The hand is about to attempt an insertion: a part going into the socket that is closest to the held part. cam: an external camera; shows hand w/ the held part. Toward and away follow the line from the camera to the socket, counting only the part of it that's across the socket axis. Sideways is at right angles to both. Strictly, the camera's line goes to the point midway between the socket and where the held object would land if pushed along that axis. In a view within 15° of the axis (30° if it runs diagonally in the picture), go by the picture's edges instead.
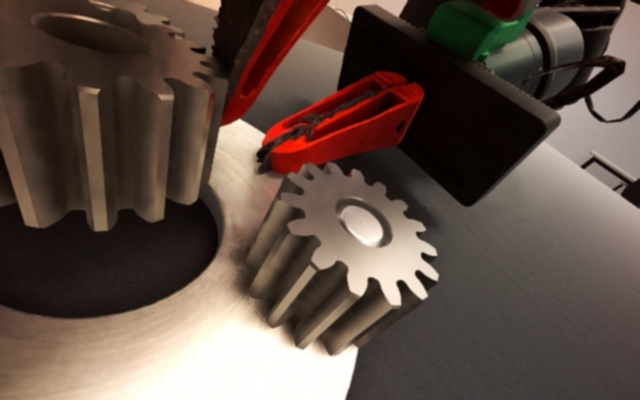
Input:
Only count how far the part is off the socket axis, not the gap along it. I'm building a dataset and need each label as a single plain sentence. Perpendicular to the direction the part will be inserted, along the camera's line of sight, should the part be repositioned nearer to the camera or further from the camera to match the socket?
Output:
It should be repositioned nearer to the camera.
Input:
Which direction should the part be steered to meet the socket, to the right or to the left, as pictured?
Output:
It should be steered to the right.
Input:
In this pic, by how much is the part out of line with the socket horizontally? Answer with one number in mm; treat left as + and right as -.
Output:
+1.6 mm
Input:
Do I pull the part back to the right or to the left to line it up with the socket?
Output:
right
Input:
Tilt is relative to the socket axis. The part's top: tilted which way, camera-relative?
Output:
Away from the camera.
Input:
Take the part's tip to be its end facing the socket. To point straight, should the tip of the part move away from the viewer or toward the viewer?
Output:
away
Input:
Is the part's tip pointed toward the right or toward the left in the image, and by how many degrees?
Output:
Toward the right, 2°
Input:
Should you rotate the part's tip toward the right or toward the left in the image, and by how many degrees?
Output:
Toward the left, 2°
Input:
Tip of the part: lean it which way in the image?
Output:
Left
